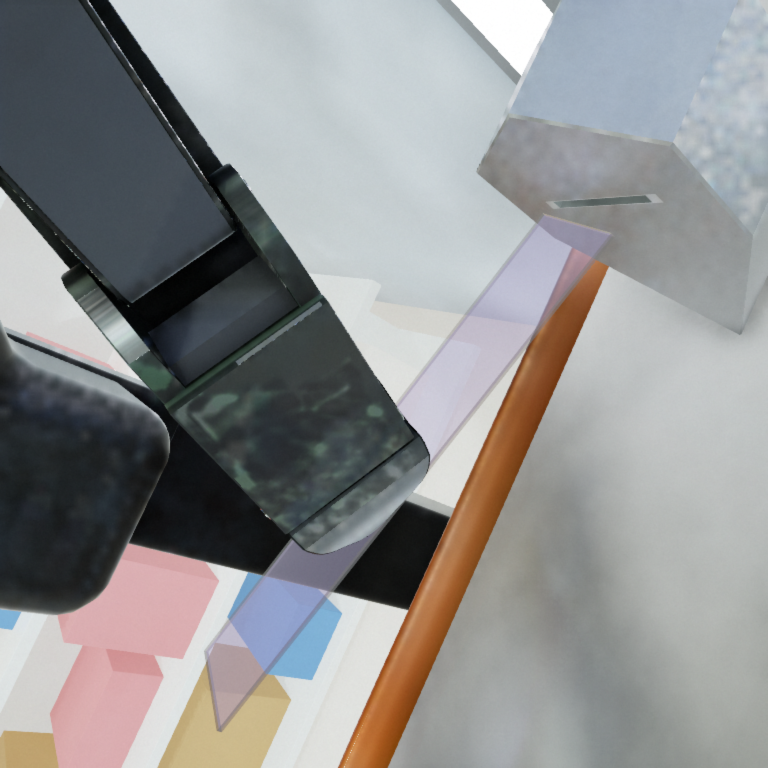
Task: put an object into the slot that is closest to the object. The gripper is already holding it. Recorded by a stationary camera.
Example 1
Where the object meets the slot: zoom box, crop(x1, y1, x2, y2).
crop(340, 120, 740, 520)
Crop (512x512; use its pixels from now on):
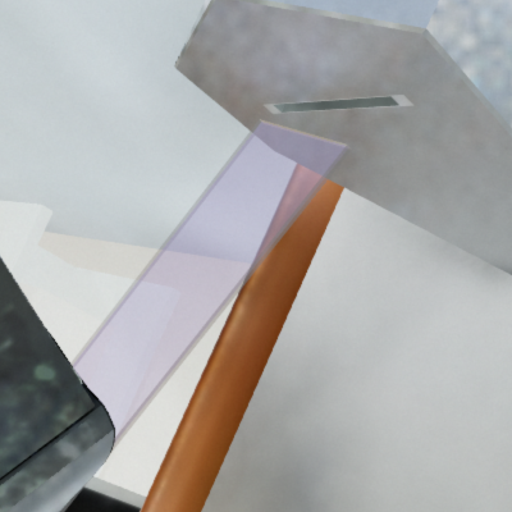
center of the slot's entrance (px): (331, 105)
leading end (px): (302, 133)
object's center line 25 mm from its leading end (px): (223, 234)
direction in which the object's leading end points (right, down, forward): [0.61, -0.79, -0.11]
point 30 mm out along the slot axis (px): (268, 241)
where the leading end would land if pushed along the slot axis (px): (317, 99)
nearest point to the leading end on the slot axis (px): (316, 138)
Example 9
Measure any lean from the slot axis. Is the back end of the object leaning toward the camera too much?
No
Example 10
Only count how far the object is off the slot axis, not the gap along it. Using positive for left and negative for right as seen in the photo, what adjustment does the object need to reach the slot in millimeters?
-3 mm
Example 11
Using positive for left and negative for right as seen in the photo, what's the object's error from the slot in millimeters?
+3 mm
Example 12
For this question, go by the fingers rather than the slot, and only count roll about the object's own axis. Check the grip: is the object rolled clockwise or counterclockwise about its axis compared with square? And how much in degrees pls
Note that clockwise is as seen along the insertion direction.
6 degrees counterclockwise
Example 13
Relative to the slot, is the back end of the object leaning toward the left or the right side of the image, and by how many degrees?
Toward the left side, 14 degrees
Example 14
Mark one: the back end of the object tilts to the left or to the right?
left
